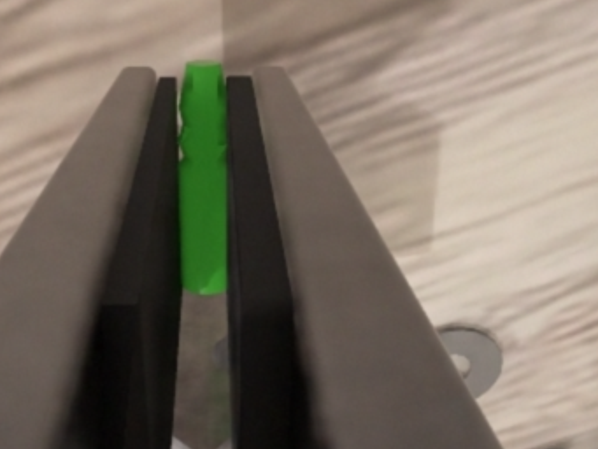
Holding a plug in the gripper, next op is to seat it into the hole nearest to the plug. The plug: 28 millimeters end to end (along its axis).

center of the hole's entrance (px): (246, 352)
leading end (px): (206, 282)
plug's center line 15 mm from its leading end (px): (205, 172)
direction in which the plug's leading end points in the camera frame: [0.00, 0.91, 0.41]
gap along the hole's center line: 8 mm
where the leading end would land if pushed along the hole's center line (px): (211, 328)

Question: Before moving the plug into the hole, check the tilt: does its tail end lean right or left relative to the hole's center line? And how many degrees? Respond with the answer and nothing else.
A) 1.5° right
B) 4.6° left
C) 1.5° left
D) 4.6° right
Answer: D

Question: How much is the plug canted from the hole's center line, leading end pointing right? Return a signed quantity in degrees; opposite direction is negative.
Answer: -4.6

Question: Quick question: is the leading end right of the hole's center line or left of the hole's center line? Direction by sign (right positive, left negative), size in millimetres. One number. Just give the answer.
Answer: -4

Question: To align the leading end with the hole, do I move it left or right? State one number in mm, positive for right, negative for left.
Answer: +4

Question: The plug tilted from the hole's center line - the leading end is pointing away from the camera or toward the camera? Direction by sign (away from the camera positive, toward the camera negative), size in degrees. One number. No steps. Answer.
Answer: -8.5

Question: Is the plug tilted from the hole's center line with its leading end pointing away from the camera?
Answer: no

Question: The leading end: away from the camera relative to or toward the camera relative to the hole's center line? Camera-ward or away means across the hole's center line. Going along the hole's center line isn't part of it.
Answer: away

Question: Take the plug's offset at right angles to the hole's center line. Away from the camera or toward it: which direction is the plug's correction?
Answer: Toward the camera.
